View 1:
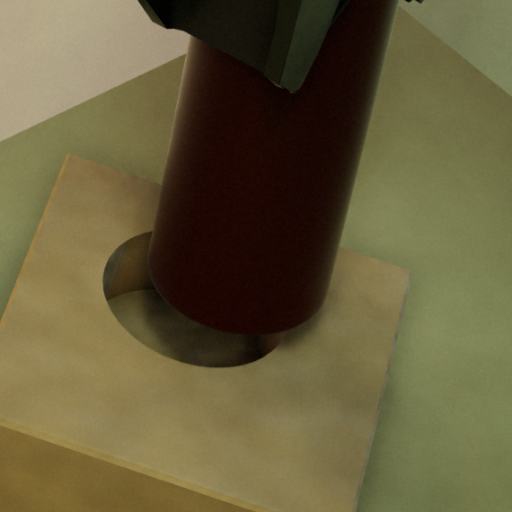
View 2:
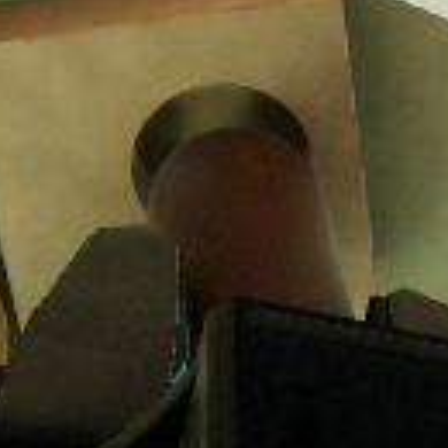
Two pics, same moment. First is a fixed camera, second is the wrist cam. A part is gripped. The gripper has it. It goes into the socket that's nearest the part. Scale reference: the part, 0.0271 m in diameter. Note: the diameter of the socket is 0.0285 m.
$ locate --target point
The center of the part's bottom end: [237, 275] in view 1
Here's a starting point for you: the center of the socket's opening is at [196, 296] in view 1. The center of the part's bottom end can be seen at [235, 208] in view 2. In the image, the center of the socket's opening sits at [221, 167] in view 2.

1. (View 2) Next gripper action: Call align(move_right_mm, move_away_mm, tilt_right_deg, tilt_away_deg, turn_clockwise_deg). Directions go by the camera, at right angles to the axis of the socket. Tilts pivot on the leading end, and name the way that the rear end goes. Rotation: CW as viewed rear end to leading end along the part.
align(-1.9, -4.5, -1, 6, 0)
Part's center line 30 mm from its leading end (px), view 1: [272, 115]
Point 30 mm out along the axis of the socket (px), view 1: [249, 150]
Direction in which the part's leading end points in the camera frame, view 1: [-0.18, 0.75, 0.64]
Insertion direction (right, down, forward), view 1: [-0.28, 0.69, 0.66]
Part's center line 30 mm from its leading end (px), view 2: [243, 285]
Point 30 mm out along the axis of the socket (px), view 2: [223, 260]
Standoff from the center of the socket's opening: 5.5 mm
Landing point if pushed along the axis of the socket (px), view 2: [235, 192]
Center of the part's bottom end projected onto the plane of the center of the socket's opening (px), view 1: [228, 301]
